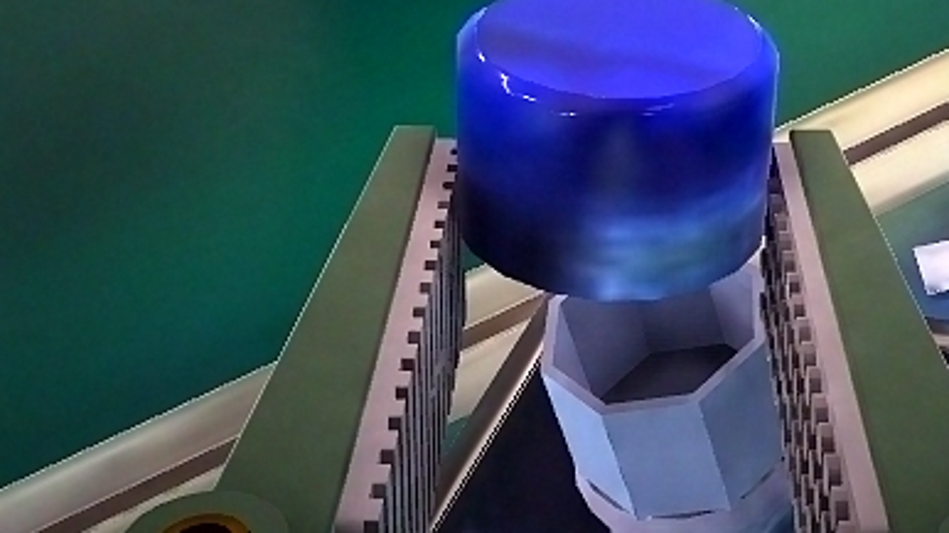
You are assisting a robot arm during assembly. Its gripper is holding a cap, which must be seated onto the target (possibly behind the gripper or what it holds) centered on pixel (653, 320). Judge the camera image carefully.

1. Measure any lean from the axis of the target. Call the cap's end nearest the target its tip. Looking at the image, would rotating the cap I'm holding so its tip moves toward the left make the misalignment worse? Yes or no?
Yes
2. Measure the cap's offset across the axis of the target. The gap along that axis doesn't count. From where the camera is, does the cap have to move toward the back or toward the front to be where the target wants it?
back
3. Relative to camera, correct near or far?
Far
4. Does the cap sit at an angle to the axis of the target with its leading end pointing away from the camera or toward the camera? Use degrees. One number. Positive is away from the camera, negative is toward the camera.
-7
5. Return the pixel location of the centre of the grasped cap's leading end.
[610, 211]
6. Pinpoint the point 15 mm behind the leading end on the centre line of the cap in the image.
[615, 88]
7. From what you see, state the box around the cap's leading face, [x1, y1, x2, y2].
[455, 136, 765, 301]
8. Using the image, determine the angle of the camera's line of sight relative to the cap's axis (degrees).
59
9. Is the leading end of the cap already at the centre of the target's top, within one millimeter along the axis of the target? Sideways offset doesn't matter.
no
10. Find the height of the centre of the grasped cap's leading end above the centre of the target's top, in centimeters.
2.11
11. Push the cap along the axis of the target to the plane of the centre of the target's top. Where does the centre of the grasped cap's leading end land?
[654, 348]
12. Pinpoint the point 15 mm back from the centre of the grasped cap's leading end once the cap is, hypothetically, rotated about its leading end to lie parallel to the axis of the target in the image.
[575, 104]
